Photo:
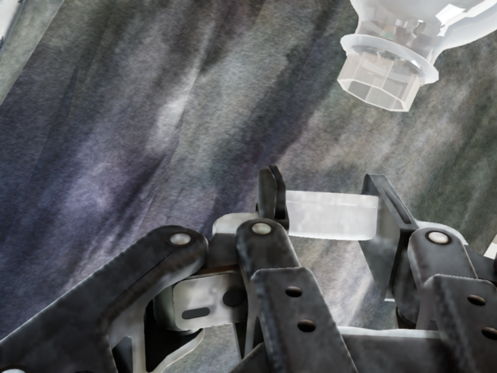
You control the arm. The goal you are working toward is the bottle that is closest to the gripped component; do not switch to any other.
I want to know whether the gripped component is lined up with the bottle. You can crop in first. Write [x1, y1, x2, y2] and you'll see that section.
[190, 40, 440, 290]
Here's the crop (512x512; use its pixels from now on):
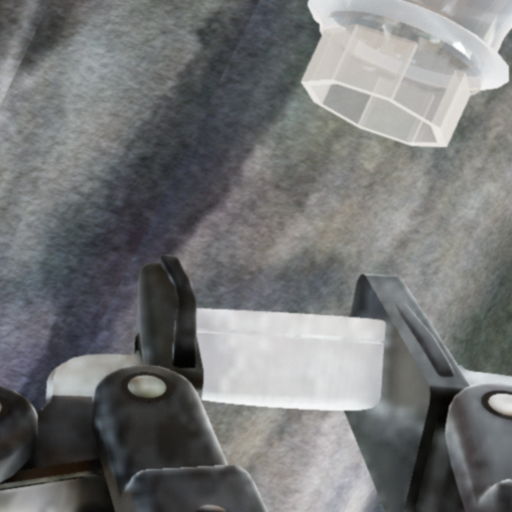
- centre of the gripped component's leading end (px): (281, 314)
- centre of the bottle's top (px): (374, 114)
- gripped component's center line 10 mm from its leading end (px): (277, 385)
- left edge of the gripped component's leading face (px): (179, 308)
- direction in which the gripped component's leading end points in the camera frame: [0.06, -1.00, 0.02]
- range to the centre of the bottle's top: 17.1 cm
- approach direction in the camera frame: [0.41, -0.91, 0.01]
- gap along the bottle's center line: 32.9 mm
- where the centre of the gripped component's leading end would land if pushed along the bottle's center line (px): (377, 101)

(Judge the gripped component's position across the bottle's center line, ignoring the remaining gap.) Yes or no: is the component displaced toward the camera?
Yes

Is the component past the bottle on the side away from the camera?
No

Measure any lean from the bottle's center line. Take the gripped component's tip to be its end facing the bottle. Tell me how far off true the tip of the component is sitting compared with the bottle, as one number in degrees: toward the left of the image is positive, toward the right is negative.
21°

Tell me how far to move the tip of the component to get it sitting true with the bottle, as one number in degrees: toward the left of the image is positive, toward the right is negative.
-21°
